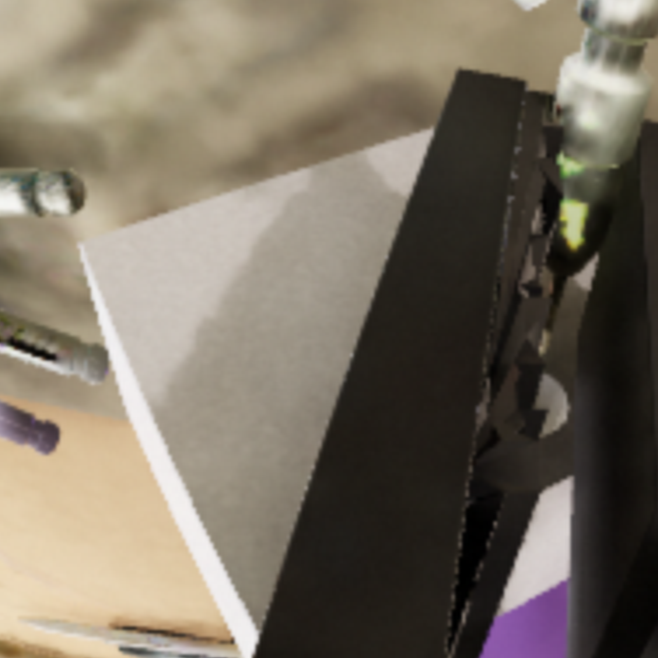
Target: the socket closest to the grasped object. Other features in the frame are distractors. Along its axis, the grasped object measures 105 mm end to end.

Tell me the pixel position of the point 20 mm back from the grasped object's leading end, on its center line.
(580, 195)
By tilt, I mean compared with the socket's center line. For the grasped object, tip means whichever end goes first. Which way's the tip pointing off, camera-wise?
Toward the camera.
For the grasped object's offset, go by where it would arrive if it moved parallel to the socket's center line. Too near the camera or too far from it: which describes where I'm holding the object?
Too far from it.
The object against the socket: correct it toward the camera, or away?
toward the camera
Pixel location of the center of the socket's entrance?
(529, 402)
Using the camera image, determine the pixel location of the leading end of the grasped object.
(541, 355)
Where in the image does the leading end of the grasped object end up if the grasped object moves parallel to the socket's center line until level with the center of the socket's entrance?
(537, 367)
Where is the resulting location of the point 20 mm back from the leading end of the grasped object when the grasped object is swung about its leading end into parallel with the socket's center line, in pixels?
(579, 225)
